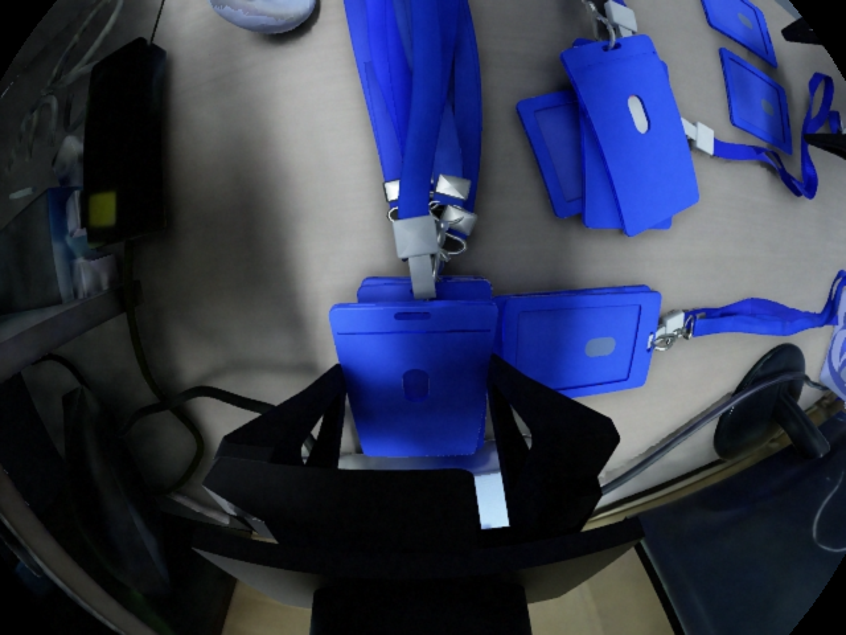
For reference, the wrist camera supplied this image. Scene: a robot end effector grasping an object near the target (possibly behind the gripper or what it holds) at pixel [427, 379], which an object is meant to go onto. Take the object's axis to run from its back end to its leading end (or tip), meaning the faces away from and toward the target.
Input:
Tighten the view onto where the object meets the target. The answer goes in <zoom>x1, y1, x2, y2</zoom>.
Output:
<zoom>270, 230, 600, 560</zoom>
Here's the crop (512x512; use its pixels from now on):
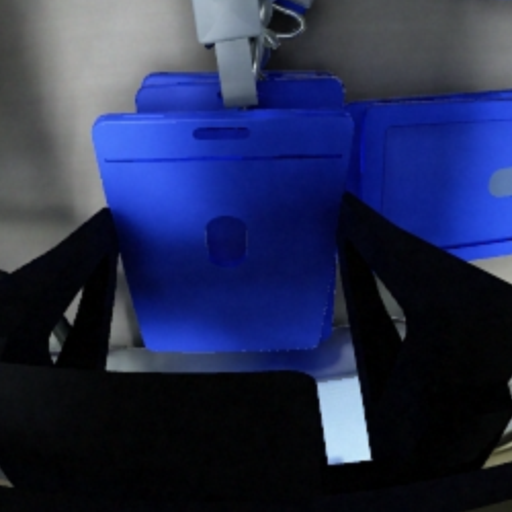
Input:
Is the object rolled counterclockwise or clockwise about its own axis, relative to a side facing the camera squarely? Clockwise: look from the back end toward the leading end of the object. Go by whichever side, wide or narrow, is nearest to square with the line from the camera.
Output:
Counterclockwise
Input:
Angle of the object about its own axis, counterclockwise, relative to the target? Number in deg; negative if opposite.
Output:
-1
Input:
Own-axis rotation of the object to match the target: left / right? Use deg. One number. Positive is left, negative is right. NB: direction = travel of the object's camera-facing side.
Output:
1
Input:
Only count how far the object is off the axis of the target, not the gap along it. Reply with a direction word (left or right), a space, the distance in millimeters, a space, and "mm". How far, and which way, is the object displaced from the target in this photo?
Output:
left 6.2 mm
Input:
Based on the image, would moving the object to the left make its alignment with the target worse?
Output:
Yes
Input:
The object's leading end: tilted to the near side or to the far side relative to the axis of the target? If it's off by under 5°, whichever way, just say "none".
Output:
Near side
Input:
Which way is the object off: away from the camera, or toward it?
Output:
toward
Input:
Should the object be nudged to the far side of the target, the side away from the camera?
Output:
Yes
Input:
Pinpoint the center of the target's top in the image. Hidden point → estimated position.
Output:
[244, 232]
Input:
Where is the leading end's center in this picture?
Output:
[227, 253]
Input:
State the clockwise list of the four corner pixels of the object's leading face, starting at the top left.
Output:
[91, 113], [353, 107], [317, 339], [147, 342]
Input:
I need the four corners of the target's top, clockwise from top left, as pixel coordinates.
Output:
[132, 86], [345, 77], [332, 341], [165, 350]
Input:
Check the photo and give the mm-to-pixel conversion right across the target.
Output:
2.8
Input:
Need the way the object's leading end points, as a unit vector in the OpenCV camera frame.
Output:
[-0.01, -0.58, 0.82]
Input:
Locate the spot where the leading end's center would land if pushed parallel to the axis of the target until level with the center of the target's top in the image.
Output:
[227, 226]
